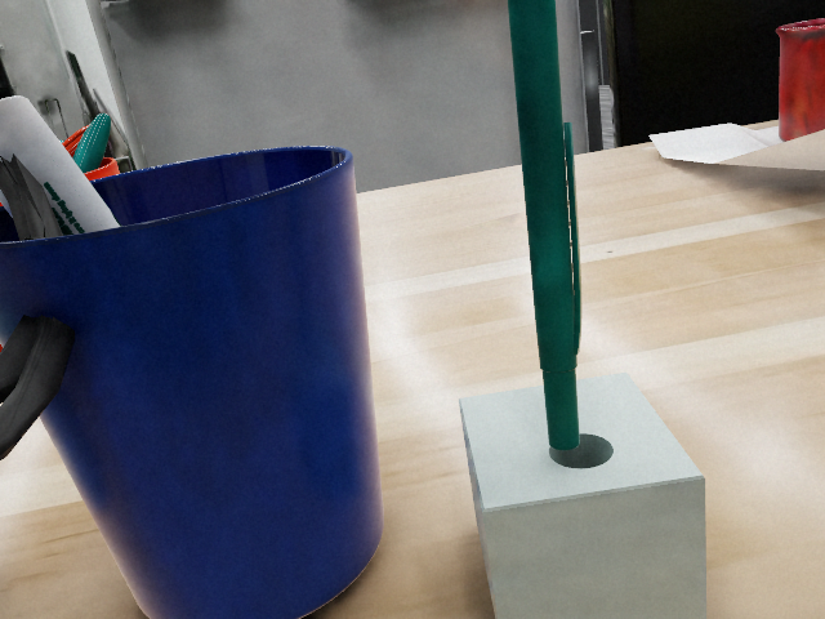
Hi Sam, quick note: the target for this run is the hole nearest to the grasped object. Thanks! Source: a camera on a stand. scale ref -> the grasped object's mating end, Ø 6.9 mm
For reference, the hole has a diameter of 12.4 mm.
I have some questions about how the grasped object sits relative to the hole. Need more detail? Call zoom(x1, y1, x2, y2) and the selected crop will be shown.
zoom(420, 310, 660, 550)
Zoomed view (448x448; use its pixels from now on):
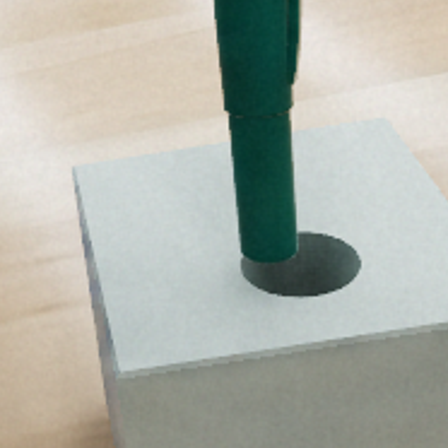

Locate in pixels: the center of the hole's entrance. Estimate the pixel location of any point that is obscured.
x=299, y=263

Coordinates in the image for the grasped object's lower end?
x=269, y=254

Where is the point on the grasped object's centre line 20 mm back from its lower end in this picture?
x=256, y=69

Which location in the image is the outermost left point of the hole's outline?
x=239, y=265

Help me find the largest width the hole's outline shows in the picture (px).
121 px

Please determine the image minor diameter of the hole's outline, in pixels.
65 px

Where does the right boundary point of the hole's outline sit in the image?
x=361, y=260

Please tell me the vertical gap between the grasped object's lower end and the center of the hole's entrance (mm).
2 mm

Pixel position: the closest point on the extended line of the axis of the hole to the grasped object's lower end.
x=298, y=249

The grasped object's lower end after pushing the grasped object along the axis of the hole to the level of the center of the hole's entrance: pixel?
x=270, y=268

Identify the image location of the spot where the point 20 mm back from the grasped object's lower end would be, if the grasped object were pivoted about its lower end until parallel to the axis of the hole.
x=253, y=81

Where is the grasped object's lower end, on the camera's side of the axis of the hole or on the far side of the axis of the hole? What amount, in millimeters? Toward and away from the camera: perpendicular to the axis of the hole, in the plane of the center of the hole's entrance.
camera's side, 1 mm

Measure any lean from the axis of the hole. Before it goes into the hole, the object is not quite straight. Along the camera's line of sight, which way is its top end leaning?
Away from the camera

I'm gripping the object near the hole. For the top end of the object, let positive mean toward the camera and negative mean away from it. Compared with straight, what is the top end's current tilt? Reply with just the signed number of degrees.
-9.7

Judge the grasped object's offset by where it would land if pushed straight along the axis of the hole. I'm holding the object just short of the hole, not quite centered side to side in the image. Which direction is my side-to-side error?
Leftward.

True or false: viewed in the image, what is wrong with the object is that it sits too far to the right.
False
